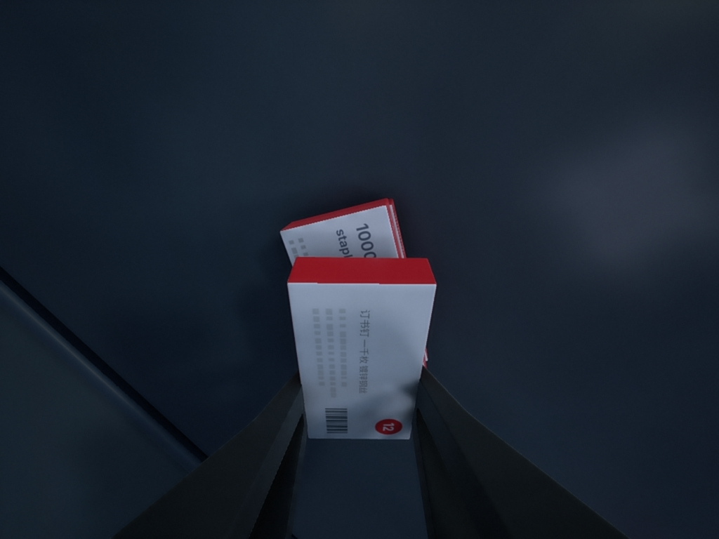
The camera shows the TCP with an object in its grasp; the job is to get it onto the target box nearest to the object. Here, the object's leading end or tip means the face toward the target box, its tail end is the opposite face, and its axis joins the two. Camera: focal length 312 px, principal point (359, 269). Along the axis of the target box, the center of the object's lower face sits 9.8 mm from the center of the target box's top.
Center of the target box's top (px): (358, 310)
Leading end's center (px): (360, 344)
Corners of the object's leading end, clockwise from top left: (295, 255), (427, 257), (405, 407), (312, 406)
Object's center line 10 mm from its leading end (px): (360, 369)
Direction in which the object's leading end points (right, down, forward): [0.00, -0.53, 0.85]
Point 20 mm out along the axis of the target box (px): (350, 343)
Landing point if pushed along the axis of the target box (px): (363, 328)

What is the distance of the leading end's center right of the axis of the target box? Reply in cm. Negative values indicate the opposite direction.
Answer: 0.31

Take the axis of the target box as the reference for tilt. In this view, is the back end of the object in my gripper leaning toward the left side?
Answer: No

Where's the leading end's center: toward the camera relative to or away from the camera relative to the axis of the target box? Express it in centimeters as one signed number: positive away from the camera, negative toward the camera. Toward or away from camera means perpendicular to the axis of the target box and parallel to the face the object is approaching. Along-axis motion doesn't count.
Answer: 0.70

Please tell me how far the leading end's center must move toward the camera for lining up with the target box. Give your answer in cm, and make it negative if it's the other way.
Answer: 0.70

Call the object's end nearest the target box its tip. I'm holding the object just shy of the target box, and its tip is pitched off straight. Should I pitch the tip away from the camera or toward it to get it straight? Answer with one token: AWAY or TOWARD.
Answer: AWAY

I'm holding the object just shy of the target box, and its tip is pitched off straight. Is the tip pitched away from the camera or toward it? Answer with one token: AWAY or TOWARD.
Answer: TOWARD

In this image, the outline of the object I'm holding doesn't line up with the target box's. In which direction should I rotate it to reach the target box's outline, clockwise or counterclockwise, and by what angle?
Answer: Counterclockwise, 17°.

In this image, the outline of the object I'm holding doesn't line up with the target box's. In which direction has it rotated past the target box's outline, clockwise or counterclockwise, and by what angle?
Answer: Clockwise, 17°.
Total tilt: 12°
